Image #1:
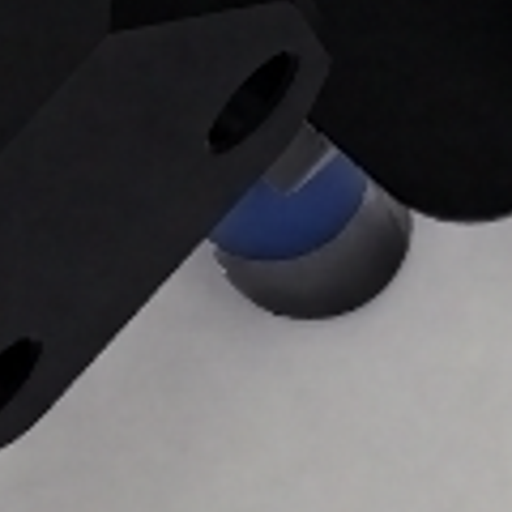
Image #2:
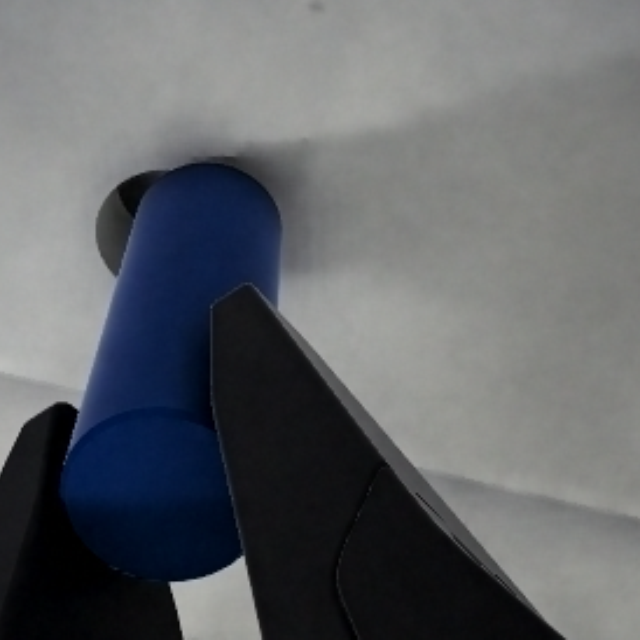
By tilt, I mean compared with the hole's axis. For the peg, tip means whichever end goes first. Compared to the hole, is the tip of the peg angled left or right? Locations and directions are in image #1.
Right.
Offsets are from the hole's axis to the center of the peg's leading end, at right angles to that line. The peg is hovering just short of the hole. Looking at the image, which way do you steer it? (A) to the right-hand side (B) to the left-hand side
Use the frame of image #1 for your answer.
A
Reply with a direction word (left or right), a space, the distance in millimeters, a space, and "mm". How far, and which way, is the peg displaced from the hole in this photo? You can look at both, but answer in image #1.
left 3.0 mm
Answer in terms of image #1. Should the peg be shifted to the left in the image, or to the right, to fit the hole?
It should be shifted to the right.
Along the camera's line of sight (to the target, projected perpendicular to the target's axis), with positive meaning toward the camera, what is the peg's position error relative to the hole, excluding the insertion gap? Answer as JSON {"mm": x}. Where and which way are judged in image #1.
{"mm": -4.1}
